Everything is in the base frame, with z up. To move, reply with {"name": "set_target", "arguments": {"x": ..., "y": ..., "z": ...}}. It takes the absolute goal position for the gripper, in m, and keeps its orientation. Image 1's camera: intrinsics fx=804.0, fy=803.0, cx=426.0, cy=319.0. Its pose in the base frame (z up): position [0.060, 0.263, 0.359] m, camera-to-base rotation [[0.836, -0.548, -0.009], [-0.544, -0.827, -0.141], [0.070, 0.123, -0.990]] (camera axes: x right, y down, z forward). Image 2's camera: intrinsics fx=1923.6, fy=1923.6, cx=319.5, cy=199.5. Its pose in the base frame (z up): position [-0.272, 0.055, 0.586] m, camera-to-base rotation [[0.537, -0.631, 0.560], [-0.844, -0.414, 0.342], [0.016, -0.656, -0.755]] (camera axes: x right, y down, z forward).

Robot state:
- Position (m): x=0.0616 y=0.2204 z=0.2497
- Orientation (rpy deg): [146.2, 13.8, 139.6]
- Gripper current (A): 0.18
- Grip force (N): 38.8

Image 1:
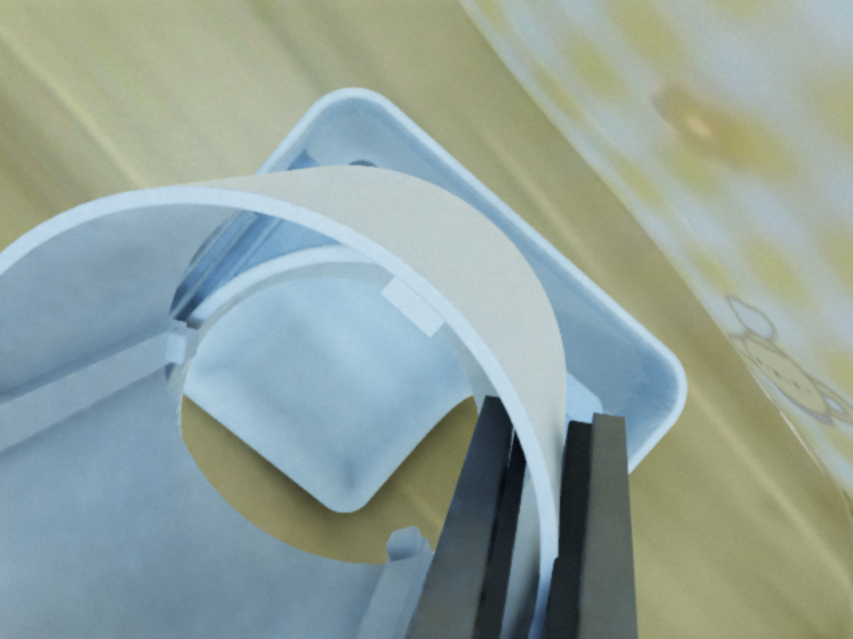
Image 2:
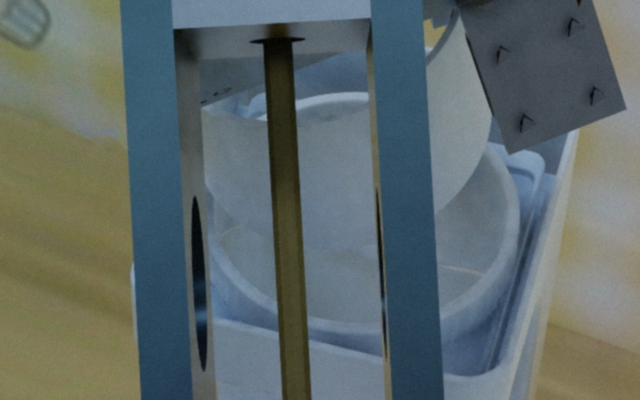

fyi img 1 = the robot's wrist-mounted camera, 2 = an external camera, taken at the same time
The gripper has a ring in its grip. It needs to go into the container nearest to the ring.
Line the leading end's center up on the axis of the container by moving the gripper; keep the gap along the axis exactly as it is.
{"name": "set_target", "arguments": {"x": 0.0546, "y": 0.2076, "z": 0.2497}}
